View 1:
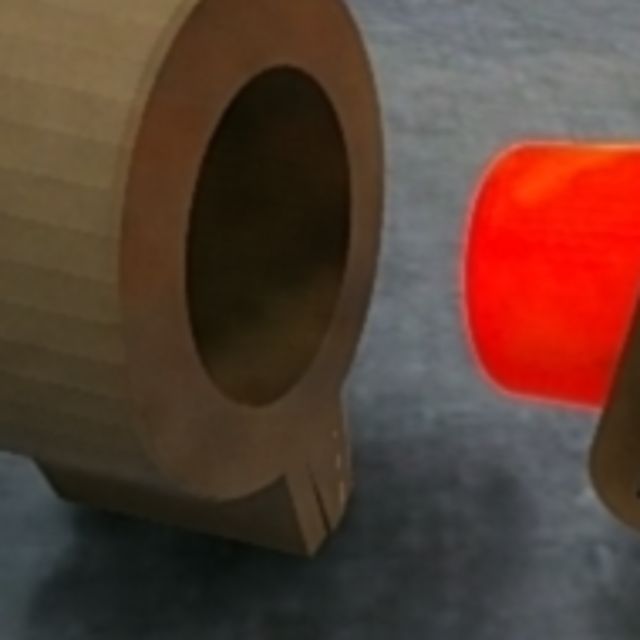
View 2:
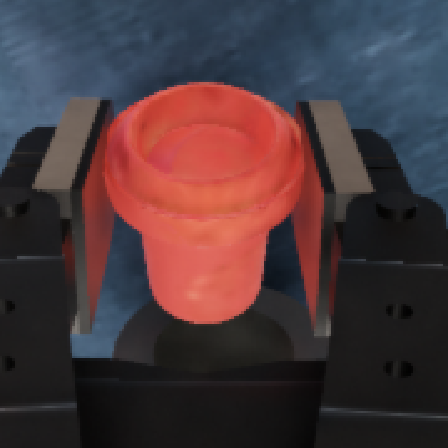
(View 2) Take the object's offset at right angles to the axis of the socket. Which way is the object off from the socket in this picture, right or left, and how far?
Left, 3.1 mm

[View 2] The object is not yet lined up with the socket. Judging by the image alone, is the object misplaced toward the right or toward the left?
Toward the left

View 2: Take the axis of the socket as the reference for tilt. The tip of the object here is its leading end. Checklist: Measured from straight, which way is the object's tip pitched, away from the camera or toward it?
The tip is pitched 8° away from the camera.

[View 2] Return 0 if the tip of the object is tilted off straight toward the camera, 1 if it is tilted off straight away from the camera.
1
